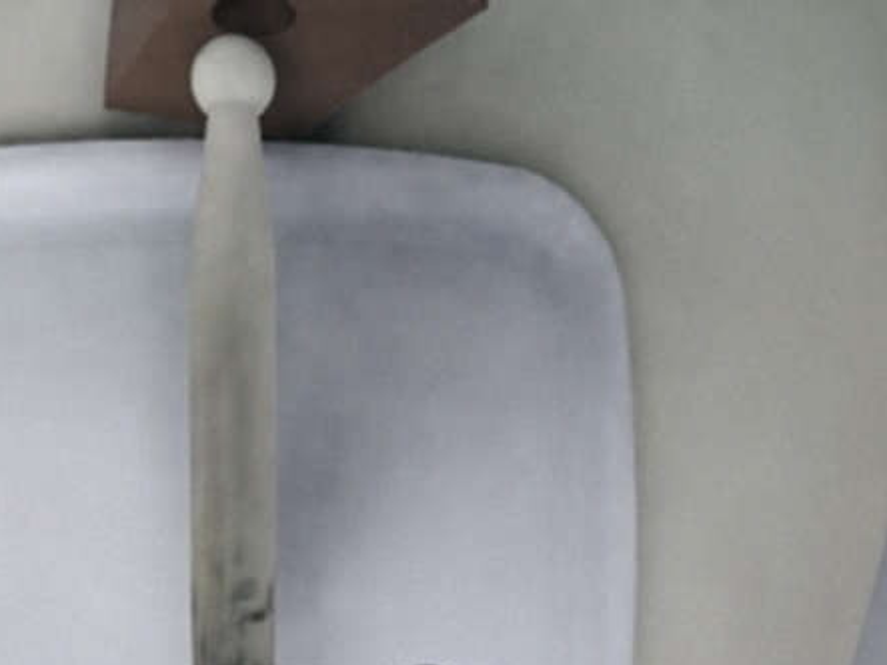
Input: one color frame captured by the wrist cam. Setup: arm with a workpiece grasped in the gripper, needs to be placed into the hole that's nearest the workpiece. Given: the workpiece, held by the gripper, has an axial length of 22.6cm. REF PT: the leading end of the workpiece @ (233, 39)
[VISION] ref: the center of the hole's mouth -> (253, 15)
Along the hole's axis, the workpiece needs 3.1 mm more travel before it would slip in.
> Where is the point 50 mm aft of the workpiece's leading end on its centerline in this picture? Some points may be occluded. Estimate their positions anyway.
(232, 280)

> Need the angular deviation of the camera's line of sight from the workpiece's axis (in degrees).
56°

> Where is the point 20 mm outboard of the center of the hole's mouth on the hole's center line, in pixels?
(253, 102)

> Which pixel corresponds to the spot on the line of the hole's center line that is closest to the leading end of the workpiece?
(253, 28)

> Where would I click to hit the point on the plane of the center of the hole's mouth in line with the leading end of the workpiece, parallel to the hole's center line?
(233, 27)

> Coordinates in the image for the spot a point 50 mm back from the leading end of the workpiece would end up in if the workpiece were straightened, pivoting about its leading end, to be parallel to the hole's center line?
(230, 280)

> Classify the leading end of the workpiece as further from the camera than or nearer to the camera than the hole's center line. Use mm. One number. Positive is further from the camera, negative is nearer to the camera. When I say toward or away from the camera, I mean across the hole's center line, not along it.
+4

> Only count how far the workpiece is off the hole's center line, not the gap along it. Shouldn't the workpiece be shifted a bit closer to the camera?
Yes

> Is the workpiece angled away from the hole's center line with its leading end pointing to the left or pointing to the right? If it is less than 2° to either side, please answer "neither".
neither

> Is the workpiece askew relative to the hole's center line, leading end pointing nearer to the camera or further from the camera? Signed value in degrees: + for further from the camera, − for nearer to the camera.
0
